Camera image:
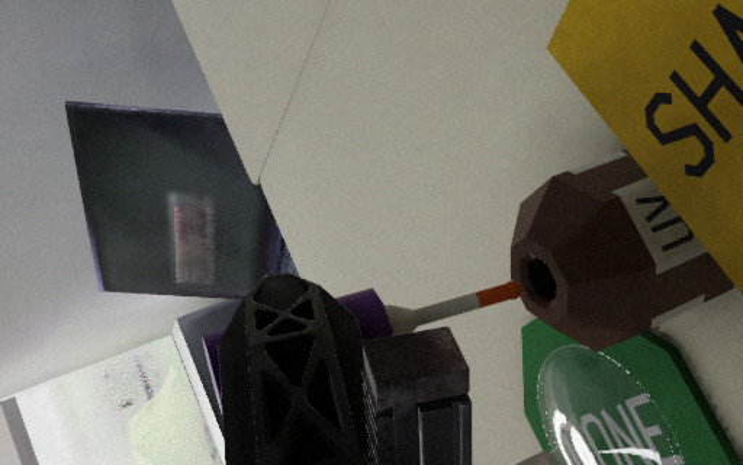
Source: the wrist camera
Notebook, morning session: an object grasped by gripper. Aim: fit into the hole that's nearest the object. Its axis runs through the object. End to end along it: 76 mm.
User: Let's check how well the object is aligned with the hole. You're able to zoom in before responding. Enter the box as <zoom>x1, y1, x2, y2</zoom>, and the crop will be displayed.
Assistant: <zoom>400, 160, 630, 390</zoom>
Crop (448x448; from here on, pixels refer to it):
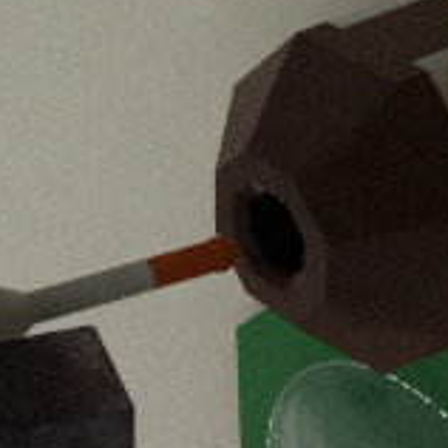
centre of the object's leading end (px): [234, 249]
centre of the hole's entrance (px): [268, 237]
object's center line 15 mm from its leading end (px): [125, 281]
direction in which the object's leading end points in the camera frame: [0.94, -0.24, 0.25]
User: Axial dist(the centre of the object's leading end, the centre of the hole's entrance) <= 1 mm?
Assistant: no
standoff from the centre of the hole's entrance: 7.5 mm
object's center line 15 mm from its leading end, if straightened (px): [135, 291]
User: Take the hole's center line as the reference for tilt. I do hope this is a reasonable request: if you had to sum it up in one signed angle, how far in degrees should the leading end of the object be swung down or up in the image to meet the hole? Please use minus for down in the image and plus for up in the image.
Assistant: +6°
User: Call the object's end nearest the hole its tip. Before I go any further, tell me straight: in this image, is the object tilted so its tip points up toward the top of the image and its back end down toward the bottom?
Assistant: No
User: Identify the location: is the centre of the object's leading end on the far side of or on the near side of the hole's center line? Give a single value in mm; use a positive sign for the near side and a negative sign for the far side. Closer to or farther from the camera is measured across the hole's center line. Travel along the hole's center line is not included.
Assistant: 3.8
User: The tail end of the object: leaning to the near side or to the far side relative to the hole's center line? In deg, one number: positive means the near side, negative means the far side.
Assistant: -8
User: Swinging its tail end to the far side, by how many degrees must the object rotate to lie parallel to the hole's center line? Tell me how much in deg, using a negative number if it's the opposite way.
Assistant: -8
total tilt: 10 degrees
